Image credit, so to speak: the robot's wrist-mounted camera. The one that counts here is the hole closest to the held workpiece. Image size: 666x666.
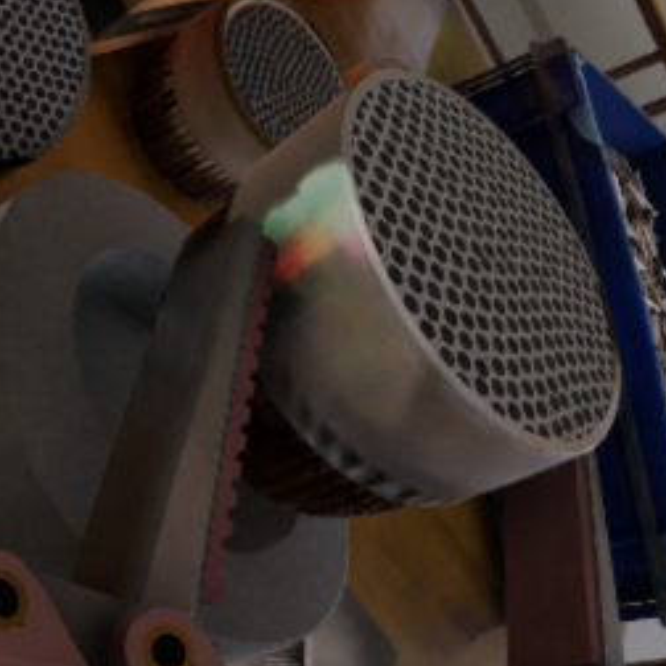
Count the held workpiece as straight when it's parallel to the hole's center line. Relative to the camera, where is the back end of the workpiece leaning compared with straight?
Toward the camera
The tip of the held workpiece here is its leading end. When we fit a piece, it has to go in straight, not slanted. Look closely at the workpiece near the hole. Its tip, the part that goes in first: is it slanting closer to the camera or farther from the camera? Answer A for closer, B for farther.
B
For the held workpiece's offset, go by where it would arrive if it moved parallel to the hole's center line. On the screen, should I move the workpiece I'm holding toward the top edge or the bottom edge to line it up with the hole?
top
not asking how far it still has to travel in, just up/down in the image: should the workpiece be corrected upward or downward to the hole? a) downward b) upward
b
